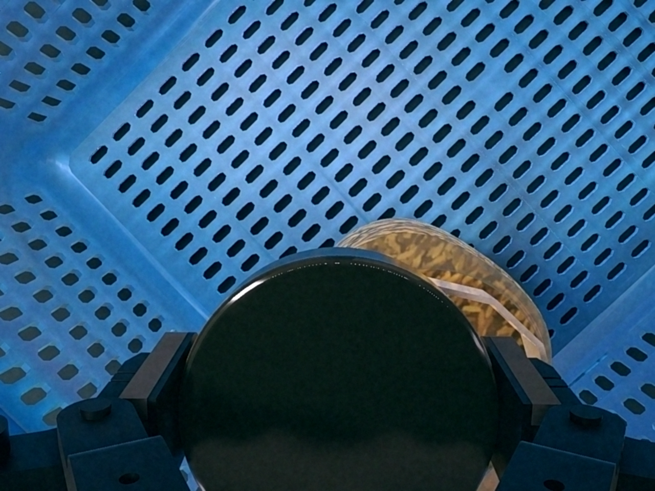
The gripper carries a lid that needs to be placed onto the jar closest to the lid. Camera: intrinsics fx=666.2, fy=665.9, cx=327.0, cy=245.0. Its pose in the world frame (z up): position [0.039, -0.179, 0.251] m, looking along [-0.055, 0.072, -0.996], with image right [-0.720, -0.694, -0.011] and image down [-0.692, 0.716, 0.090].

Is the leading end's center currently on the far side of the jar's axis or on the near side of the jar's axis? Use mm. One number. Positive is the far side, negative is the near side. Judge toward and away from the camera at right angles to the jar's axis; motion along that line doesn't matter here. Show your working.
Leading end at (337, 388), jar at (434, 408)
Gap along the axis ≈ 4.3 mm
Pushed straight on, it lands at (337, 382)
Its miss has a component of 47.9 px to the near side
Scale that way ≈ 4.22 px/mm
Offset = 47.9 / 4.22 = 11.4 mm
Final answer: -11.4
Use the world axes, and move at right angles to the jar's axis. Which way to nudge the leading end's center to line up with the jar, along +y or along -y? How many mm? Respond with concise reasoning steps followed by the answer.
Move right ≈ 20.4 mm, along [-0.53, -0.85, 0.00]
Move to the far side ≈ 11.4 mm, along [-0.85, 0.53, 0.00]
y: 20.4 × -0.85 + 11.4 × 0.53 = -11.3 mm
Final answer: 11.3 mm -y
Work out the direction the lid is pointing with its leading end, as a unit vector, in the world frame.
[0.01, -0.01, -1.00]
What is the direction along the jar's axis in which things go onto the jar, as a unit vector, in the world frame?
[0.00, 0.00, -1.00]
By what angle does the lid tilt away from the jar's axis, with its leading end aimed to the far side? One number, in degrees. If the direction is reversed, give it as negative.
-1
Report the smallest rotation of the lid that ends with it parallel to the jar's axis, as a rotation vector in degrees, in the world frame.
[1, 1, 0]
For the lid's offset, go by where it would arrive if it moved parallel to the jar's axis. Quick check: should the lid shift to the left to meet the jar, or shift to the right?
It should shift to the right.
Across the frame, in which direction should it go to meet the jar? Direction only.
right
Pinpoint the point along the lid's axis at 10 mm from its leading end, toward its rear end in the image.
(337, 403)
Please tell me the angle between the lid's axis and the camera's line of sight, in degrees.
18
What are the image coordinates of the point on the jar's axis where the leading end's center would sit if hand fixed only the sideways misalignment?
(437, 415)
